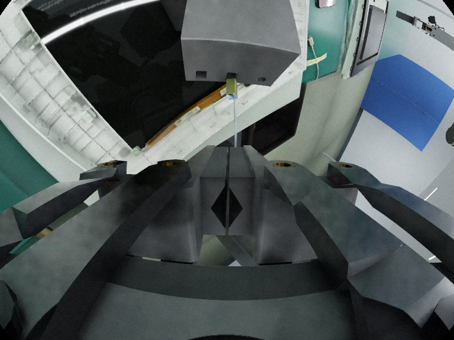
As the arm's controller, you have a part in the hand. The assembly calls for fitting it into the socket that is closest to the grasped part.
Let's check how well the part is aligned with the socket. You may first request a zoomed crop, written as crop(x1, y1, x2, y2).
crop(170, 60, 270, 160)
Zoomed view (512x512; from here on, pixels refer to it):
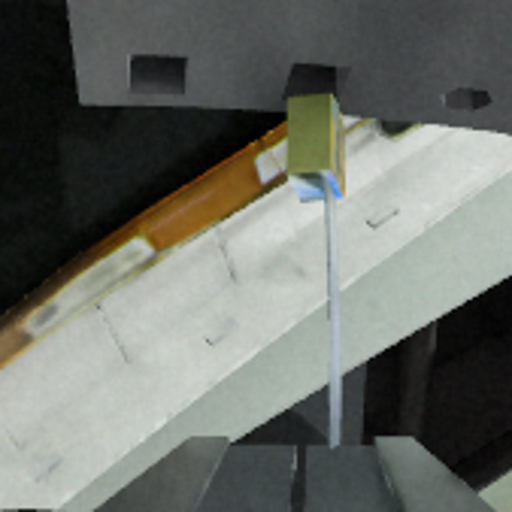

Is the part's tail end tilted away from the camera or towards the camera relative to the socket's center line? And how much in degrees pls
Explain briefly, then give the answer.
If it were straight, the part would be seen about 64° from end-on
It's seen about 59° from end-on
Its tail end leans 64 - 59 = 5° towards the camera, so its leading end points away from the camera
Answer: 5° towards

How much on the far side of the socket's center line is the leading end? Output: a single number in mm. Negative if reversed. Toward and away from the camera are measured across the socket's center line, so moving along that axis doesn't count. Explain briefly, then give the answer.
Leading end at (316, 108), socket at (315, 83)
Gap along the axis ≈ 0.6 mm
Pushed straight in, it lands at (316, 105)
Its miss has a component of 21.1 px away from the camera
Scale that way ≈ 3.58 px/mm
Offset = 21.1 / 3.58 = 5.9 mm
Answer: +5.9

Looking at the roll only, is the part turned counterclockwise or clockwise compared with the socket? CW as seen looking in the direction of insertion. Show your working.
Across its leading end, its midline runs from (295, 111) to (338, 106)
Matched to the socket, that would run from (295, 107) to (338, 111)
So it's rolled about 22° counterclockwise
Answer: Counterclockwise

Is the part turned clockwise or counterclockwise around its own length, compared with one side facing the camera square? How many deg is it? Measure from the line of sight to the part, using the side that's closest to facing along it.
12° counterclockwise

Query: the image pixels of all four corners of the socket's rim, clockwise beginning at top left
(293, 62), (352, 67), (336, 103), (281, 99)

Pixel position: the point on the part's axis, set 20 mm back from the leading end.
(316, 252)

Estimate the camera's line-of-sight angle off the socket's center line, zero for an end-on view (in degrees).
62

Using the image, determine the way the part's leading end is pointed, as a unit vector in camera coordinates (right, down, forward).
[0.01, -1.00, 0.08]
